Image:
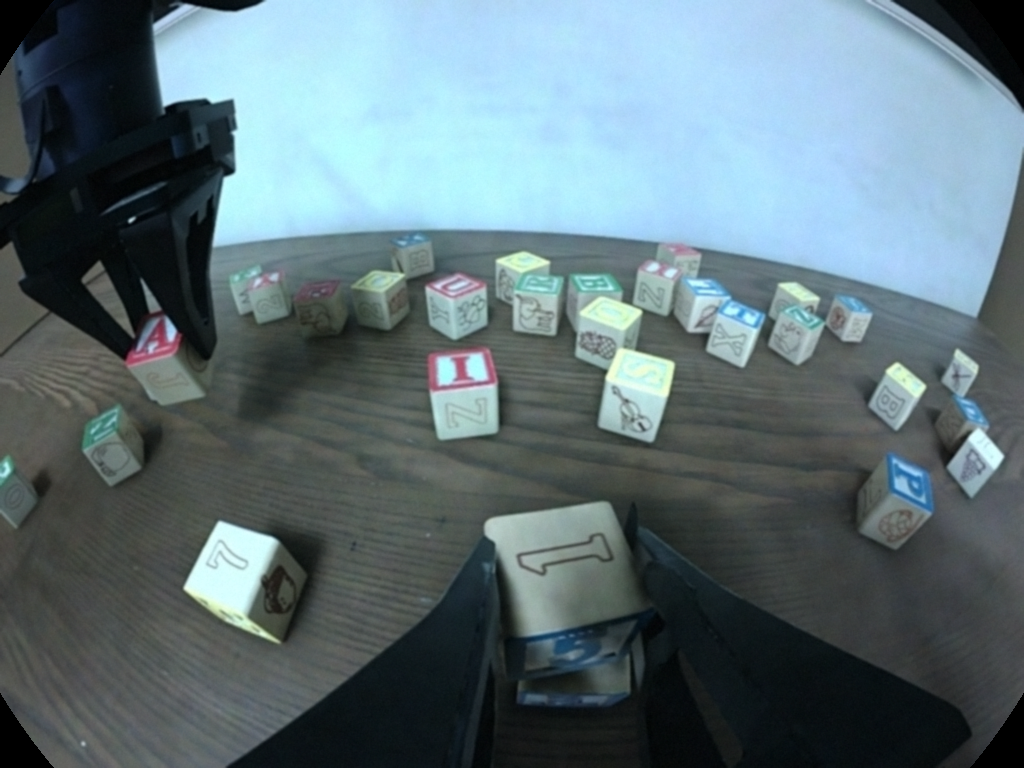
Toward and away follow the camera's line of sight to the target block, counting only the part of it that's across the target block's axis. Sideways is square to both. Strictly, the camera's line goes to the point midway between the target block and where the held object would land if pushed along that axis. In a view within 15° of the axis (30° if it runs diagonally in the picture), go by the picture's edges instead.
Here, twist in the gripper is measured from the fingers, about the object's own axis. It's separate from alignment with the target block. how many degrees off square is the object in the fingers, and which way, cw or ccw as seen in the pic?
10° ccw
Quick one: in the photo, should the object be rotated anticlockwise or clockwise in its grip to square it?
It should be rotated clockwise in its grip.
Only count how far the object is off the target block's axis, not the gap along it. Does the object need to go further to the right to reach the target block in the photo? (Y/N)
Y
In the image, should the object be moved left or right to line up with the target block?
Right
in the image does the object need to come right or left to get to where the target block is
right
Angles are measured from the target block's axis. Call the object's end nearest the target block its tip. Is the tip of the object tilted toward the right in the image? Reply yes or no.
yes
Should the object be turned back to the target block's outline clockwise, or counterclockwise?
clockwise
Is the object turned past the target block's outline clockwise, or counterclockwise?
counterclockwise
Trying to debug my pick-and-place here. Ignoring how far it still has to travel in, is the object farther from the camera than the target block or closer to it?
Farther
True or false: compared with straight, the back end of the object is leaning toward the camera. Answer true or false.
false
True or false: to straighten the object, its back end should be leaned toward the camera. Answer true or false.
true
